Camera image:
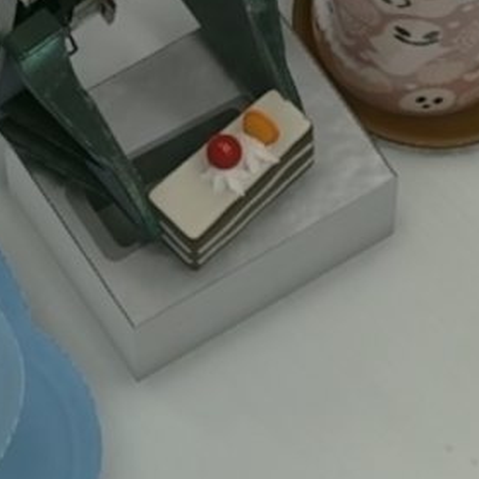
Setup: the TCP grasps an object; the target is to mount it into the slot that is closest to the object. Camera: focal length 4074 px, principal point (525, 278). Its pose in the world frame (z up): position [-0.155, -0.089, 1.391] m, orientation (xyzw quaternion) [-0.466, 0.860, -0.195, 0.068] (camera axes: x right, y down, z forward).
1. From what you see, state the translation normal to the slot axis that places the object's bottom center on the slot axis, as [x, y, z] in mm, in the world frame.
[21.5, 11.3, 0.0]
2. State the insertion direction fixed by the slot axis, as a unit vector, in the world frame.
[0.00, 0.00, -1.00]
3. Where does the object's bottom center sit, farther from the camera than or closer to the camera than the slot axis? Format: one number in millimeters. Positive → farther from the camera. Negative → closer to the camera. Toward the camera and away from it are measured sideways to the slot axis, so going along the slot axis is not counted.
-13
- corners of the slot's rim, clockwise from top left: (78, 188), (233, 101), (276, 162), (121, 251)
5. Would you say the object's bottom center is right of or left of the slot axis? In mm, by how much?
21 mm right
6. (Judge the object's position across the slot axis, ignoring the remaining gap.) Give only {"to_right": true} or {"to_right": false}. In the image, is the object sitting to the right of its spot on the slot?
{"to_right": true}
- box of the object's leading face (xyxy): [152, 127, 310, 270]
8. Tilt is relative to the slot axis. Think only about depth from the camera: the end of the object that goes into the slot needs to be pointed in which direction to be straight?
Toward the camera
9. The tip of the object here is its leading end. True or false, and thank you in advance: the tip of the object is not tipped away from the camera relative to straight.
False
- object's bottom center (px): (232, 197)
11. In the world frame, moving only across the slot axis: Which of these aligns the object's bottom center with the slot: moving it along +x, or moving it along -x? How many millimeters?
21 mm +x
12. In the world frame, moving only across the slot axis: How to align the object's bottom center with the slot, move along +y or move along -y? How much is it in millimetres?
11 mm +y
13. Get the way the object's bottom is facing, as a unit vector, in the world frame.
[0.02, -0.02, -1.00]
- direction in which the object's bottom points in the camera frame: [-0.06, 0.37, 0.93]
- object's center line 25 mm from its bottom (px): (232, 171)
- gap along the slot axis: 6 mm
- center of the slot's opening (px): (177, 175)
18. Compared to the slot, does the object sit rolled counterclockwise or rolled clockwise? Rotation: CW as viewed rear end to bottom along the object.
counterclockwise
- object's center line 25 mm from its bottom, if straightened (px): (232, 169)
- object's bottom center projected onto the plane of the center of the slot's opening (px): (232, 204)
